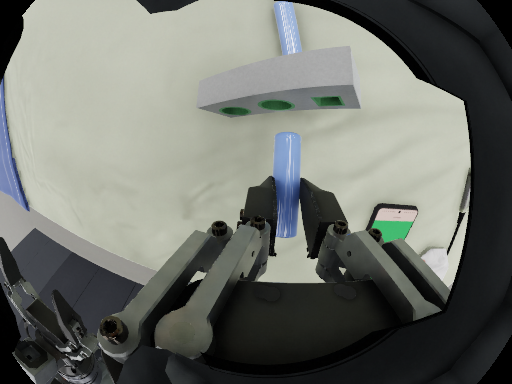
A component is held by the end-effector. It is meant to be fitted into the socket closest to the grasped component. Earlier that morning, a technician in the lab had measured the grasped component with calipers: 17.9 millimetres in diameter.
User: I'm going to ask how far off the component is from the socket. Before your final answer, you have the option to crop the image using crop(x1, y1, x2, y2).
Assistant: crop(220, 80, 380, 240)
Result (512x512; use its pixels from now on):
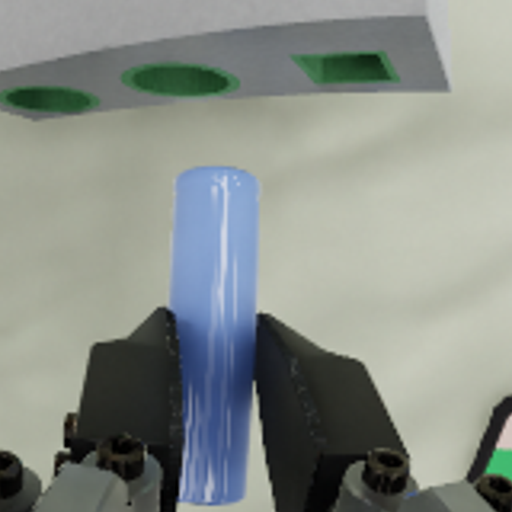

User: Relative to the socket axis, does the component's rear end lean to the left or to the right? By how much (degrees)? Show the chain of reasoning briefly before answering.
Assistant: Leading end at (217, 178)
50 mm back along its center line: (206, 423)
If it were straight, that would be at (202, 417)
The difference has a component of 2.2 px to the right
At about 4.87 px/mm, that's 2.2 / 4.87 = 0.5 mm
Its rear end leans asin(0.5 / 50) = 1° that way, so its leading end points to the left
=> right, 1°

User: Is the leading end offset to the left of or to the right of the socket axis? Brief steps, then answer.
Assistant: Leading end at (217, 178), socket at (180, 81)
Gap along the axis ≈ 19.8 mm
Pushed straight in, it lands at (220, 87)
Its miss has a component of 40.3 px to the right
Scale that way ≈ 4.81 px/mm
Offset = 40.3 / 4.81 = 8.4 mm
=> right

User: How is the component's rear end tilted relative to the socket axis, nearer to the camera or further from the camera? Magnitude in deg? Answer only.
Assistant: nearer, 10°
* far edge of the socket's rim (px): (181, 95)
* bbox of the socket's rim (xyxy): [131, 66, 229, 95]
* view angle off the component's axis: 71°
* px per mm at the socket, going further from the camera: 1.4
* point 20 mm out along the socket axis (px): (176, 174)
